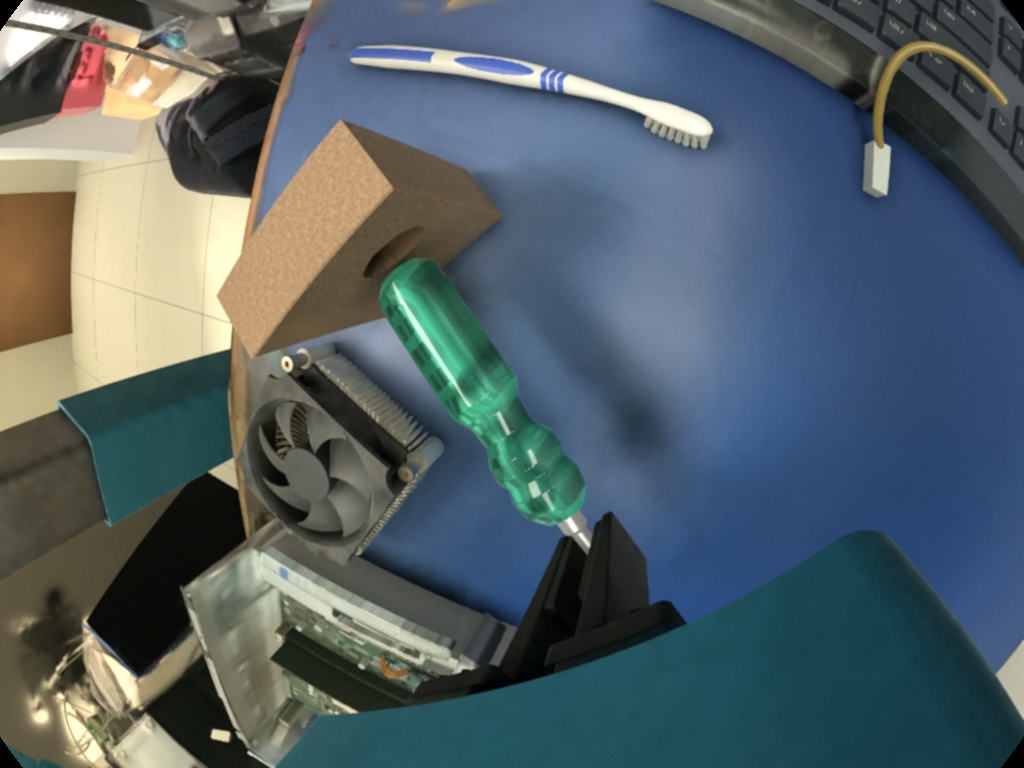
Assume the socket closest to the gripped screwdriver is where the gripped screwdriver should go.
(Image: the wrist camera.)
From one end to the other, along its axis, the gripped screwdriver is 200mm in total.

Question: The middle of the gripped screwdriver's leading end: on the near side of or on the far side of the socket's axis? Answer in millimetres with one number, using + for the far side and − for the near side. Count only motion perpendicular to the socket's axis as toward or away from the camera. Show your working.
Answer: Leading end at (400, 274), socket at (393, 252)
Gap along the axis ≈ 4.7 mm
Pushed straight in, it lands at (392, 264)
Its miss has a component of 8.9 px to the far side
Scale that way ≈ 0.97 px/mm
Offset = 8.9 / 0.97 = 9.2 mm
Answer: 9.2
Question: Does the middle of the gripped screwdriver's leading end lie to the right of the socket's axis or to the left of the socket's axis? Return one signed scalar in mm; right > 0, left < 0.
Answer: -2.6
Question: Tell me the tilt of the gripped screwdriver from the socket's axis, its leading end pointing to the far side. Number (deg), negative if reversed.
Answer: 4
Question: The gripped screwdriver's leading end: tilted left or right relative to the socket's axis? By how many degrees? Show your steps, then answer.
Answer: Leading end at (400, 274)
50 mm back along its center line: (485, 395)
If it were straight, that would be at (487, 393)
The difference has a component of 1.9 px left
At about 3.06 px/mm, that's 1.9 / 3.06 = 0.6 mm
Its rear end leans asin(0.6 / 50) = 1° that way, so its leading end points right
Answer: Right, 1 deg
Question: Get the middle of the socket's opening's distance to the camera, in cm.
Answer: 14.1 cm
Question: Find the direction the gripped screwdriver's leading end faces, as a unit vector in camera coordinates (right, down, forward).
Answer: [-0.58, -0.81, 0.01]
